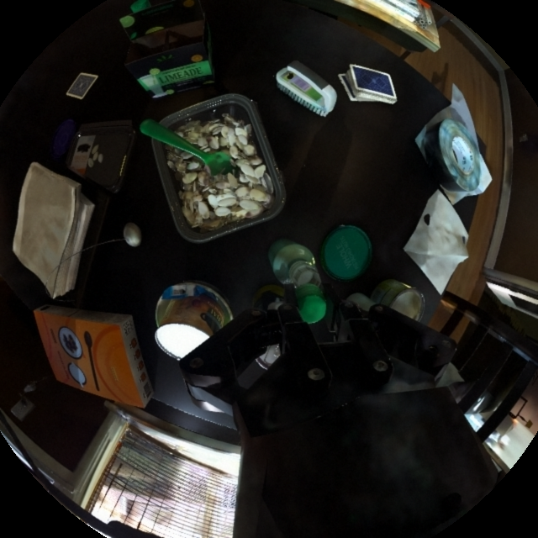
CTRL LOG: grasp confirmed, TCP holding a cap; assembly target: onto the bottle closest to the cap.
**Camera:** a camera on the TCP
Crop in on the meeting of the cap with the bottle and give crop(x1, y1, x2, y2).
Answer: crop(240, 240, 340, 340)
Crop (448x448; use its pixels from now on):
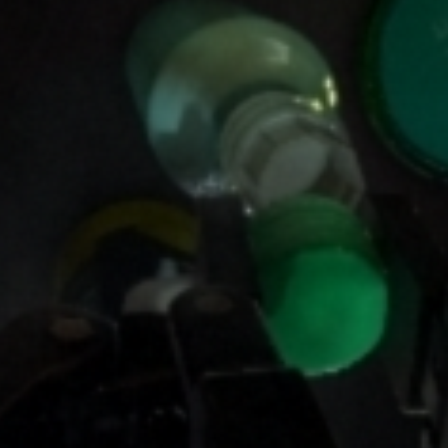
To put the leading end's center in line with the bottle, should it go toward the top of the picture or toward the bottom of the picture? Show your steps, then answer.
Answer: Leading end at (302, 258), bottle at (311, 187)
Gap along the axis ≈ 4.7 mm
Pushed straight on, it lands at (296, 249)
Its miss has a component of 61.7 px toward the bottom of the picture
Scale that way ≈ 5.31 px/mm
Offset = 61.7 / 5.31 = 11.6 mm
Final answer: Up
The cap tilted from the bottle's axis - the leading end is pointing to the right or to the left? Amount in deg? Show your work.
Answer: Leading end at (302, 258)
10 mm back along its center line: (310, 284)
If it were straight, that would be at (315, 277)
The difference has a component of 4.6 px to the left
At about 5.76 px/mm, that's 4.6 / 5.76 = 0.8 mm
Its tail end leans asin(0.8 / 10) = 5° that way, so its leading end points to the right
Final answer: 5° right
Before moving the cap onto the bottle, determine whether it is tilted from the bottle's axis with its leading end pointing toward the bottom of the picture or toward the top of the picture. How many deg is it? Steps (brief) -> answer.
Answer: Leading end at (302, 258)
10 mm back along its center line: (310, 284)
If it were straight, that would be at (315, 277)
The difference has a component of 6.6 px toward the bottom of the picture
At about 5.57 px/mm, that's 6.6 / 5.57 = 1.2 mm
Its tail end leans asin(1.2 / 10) = 7° that way, so its leading end points toward the top of the picture
Final answer: 7° up
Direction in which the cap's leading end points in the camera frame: [0.02, -0.32, 0.95]
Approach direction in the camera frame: [-0.06, -0.21, 0.98]
